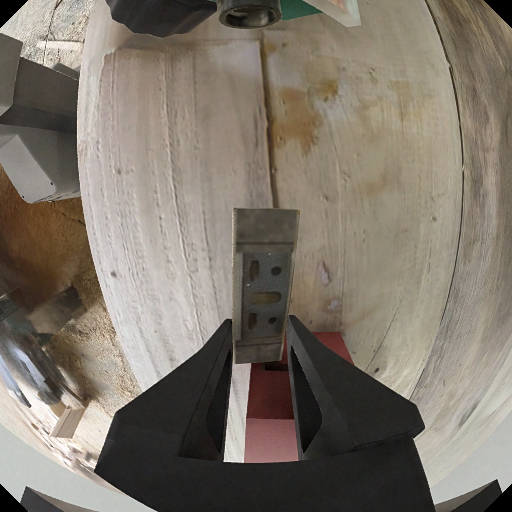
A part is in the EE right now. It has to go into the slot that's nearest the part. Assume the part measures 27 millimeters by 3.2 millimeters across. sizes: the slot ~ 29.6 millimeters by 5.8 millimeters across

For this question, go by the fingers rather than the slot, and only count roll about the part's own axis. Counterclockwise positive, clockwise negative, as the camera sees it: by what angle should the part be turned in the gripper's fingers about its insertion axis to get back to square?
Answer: -9°
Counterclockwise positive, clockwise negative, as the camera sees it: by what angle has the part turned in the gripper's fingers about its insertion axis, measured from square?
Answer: 9°
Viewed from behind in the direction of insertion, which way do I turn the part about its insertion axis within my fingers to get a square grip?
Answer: Clockwise
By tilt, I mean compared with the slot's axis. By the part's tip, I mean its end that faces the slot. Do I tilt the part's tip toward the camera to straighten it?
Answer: Yes.
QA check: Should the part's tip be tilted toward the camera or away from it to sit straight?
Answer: The tip should be tilted 4° toward the camera.
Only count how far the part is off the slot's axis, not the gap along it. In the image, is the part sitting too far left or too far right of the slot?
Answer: Left
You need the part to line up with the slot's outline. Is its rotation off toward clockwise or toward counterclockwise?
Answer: It's off toward counterclockwise.
